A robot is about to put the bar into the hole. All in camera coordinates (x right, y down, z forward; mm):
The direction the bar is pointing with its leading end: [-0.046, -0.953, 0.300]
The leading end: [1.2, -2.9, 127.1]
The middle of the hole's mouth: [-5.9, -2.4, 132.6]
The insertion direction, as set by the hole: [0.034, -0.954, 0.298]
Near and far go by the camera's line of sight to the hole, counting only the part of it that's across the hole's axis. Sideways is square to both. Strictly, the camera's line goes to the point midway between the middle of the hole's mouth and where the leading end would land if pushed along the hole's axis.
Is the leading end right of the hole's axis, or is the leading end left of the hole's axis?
right
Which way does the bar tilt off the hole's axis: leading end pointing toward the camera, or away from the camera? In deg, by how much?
0°
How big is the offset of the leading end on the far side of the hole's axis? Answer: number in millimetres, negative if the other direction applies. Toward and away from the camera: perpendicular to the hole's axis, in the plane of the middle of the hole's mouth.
-5.6
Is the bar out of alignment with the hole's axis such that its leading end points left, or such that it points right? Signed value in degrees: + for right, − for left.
-5
